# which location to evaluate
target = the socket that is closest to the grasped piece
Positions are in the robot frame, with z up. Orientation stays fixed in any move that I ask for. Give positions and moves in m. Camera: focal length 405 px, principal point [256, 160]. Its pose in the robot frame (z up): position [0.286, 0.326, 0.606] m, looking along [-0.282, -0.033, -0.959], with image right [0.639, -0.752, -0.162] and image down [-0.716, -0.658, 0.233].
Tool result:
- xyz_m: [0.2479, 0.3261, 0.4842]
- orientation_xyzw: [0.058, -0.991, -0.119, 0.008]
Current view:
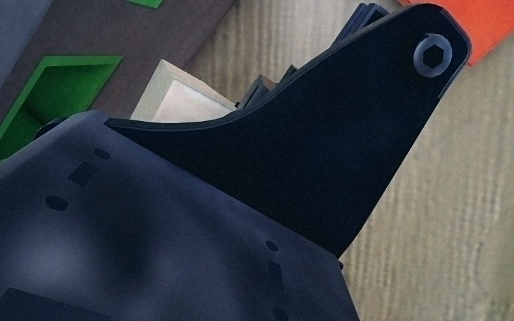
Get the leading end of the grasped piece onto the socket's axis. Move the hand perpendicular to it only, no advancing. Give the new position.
[0.2326, 0.3261, 0.4841]
